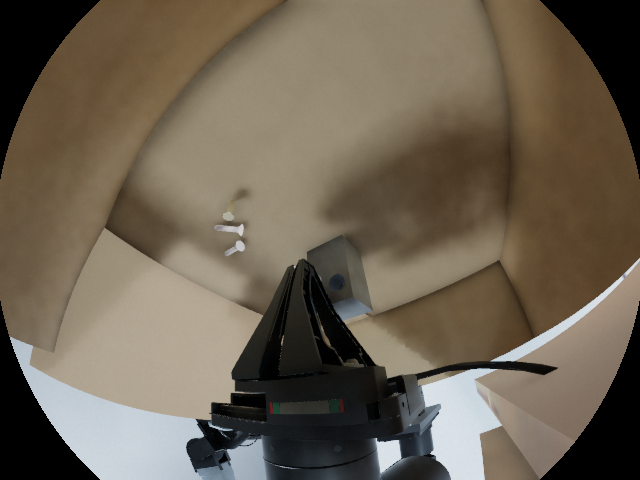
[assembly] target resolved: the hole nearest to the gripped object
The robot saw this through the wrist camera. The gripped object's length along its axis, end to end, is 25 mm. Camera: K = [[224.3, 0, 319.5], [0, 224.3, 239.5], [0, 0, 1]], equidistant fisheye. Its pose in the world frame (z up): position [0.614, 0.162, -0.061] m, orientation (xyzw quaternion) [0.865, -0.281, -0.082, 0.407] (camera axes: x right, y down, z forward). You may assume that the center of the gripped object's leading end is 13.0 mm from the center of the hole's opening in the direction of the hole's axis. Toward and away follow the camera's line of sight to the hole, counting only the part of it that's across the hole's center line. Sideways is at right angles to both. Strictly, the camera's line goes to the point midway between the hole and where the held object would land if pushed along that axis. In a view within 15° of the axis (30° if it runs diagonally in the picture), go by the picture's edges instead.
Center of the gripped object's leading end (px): [315, 281]
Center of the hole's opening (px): [336, 282]
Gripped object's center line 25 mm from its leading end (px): [294, 266]
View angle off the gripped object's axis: 41°
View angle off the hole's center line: 39°
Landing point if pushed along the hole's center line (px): [325, 287]
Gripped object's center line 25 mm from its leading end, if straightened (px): [293, 265]
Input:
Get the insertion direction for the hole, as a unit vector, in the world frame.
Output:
[0.00, -1.00, 0.00]
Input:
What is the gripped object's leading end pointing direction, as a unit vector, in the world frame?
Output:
[-0.02, -1.00, -0.03]
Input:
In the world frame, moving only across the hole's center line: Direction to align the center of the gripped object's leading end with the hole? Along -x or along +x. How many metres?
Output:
+x, 0.0096 m
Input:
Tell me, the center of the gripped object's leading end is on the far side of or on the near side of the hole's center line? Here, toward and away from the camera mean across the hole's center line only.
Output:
Far side
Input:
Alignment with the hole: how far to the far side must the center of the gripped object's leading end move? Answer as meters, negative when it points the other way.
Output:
-0.0056
